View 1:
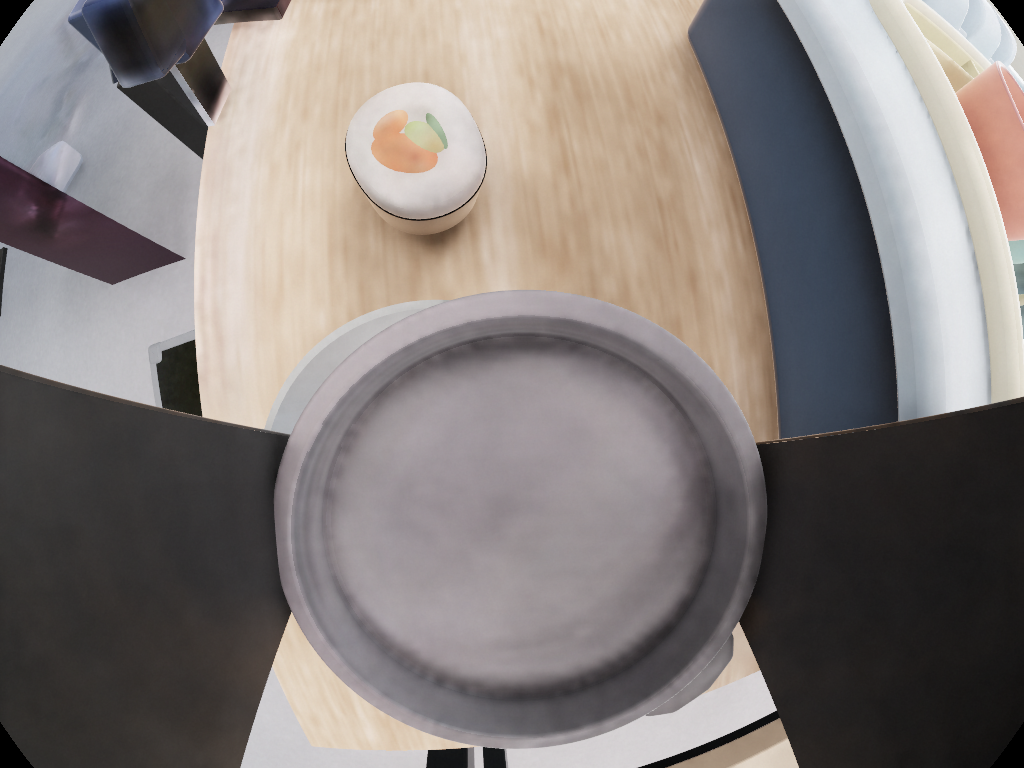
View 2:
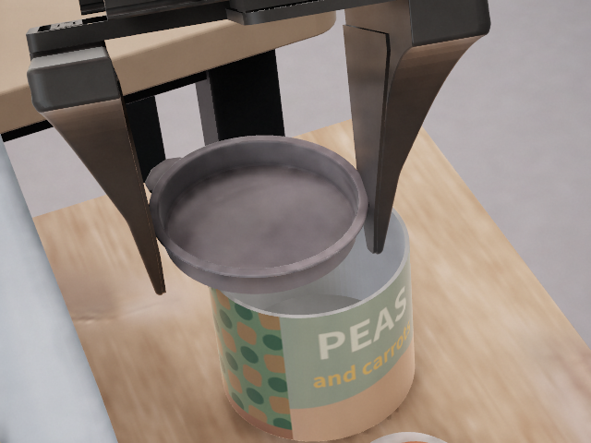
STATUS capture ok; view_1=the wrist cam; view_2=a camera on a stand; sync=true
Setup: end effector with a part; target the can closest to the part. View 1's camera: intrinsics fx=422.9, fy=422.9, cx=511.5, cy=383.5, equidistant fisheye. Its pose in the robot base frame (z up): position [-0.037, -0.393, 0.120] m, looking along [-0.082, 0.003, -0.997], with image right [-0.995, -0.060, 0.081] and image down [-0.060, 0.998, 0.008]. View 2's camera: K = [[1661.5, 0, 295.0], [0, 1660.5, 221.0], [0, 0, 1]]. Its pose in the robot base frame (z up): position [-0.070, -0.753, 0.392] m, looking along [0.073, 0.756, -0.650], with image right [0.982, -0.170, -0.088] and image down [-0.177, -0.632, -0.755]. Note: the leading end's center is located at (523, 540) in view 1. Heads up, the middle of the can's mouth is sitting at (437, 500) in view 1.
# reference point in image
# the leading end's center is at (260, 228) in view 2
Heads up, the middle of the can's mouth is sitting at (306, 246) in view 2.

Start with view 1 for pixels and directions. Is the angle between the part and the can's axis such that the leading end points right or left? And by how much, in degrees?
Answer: Right, 3°
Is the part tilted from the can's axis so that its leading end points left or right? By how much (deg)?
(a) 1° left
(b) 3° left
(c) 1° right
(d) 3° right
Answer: d
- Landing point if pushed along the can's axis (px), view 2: (262, 248)
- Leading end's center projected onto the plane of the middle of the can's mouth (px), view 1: (517, 522)
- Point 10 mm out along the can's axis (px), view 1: (430, 520)
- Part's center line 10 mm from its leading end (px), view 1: (527, 569)
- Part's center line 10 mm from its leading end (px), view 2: (258, 202)
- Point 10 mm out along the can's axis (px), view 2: (303, 222)
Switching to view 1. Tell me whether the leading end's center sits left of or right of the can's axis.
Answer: Right
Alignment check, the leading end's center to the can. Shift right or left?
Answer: Left
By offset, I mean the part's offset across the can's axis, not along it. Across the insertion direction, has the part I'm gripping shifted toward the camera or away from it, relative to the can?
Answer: It has shifted away from the camera.
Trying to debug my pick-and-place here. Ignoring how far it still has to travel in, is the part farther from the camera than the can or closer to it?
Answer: Farther
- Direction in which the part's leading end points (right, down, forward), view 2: [0.04, 0.77, 0.64]
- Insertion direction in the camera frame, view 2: [0.09, 0.75, 0.65]
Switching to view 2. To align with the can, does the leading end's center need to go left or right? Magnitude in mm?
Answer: Right, 13.3 mm
